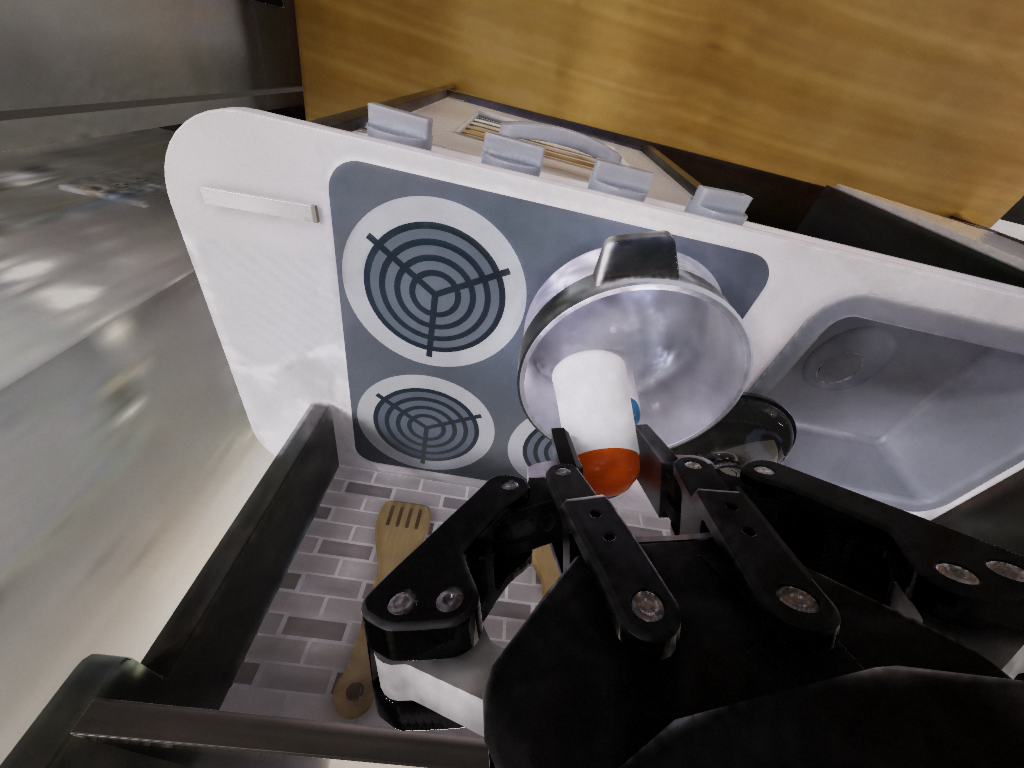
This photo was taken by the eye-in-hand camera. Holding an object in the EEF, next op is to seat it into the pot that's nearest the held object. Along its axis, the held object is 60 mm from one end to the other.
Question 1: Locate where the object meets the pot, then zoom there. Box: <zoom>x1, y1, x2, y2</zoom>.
<zoom>260, 0, 800, 540</zoom>
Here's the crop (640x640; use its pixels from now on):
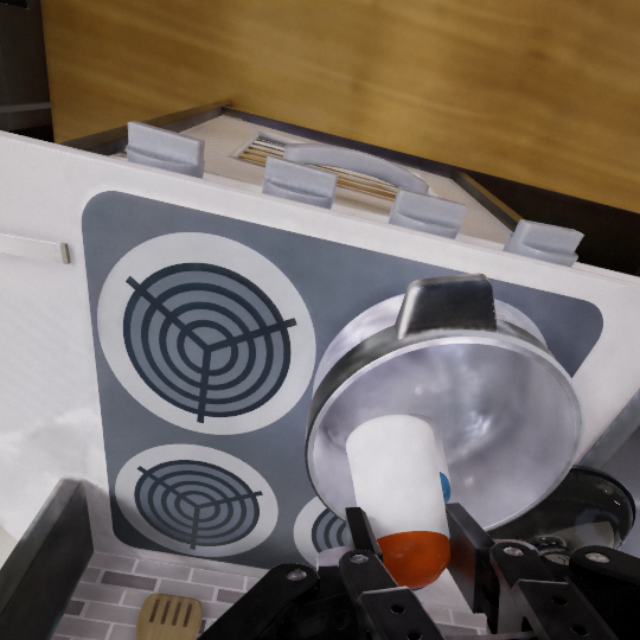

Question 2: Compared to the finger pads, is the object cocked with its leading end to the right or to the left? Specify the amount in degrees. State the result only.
0°

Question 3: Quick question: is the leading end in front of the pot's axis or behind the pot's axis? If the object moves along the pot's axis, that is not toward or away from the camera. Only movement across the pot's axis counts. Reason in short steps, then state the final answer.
Leading end at [388, 436], pot at [438, 459]
Gap along the axis ≈ 16.0 mm
Pushed straight in, it lands at [384, 413]
Its miss has a component of 56.3 px toward the viewer
Scale that way ≈ 1.74 px/mm
Offset = 56.3 / 1.74 = 32.4 mm
=> in front

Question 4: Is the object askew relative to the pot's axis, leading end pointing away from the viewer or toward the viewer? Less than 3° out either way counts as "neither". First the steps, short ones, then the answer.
If it were straight, the object would be seen about 39° from end-on
It's seen about 58° from end-on
Its rear end leans 58 - 39 = 19° away from the viewer, so its leading end points toward the viewer
=> toward
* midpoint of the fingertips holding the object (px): [400, 529]
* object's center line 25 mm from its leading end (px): [397, 492]
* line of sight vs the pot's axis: 43°
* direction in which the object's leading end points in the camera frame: [-0.04, -0.86, 0.51]
